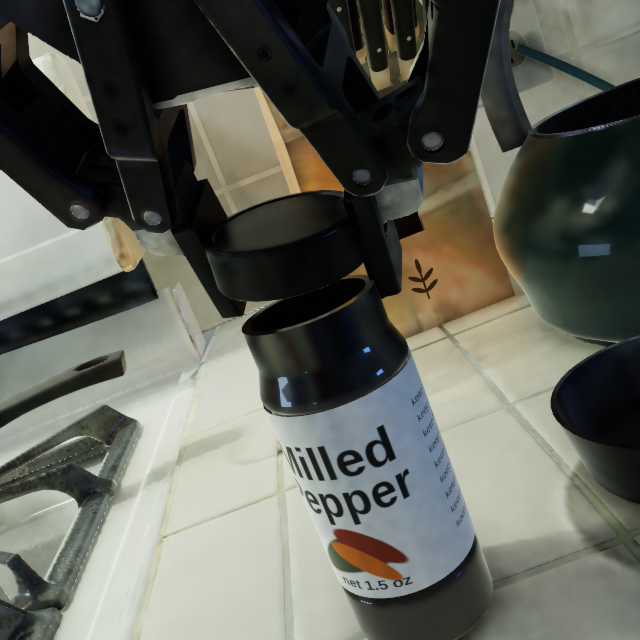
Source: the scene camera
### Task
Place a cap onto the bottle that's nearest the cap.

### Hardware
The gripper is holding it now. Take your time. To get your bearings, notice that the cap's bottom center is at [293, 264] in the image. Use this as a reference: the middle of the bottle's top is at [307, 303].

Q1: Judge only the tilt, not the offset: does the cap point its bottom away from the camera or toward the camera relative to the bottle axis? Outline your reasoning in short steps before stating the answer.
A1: If it were straight, the cap would be seen about 79° from end-on
It's seen about 69° from end-on
Its top leans 79 - 69 = 10° toward the camera, so its bottom points away from the camera
Final answer: Away
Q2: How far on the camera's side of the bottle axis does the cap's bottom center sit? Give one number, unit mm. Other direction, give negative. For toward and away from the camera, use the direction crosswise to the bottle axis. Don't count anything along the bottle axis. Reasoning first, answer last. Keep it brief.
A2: Bottom at [293, 264], bottle at [307, 303]
Gap along the axis ≈ 10.7 mm
Pushed straight on, it lands at [307, 298]
Its miss has a component of 4.3 px away from the camera
Scale that way ≈ 0.84 px/mm
Offset = 4.3 / 0.84 = 5.1 mm
Final answer: -5.1
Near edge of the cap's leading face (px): [304, 294]
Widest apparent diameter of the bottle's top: 143 px
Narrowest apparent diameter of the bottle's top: 35 px
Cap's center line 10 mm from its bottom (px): [284, 231]
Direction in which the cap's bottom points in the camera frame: [0.24, 0.87, 0.44]
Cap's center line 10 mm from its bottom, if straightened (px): [280, 231]
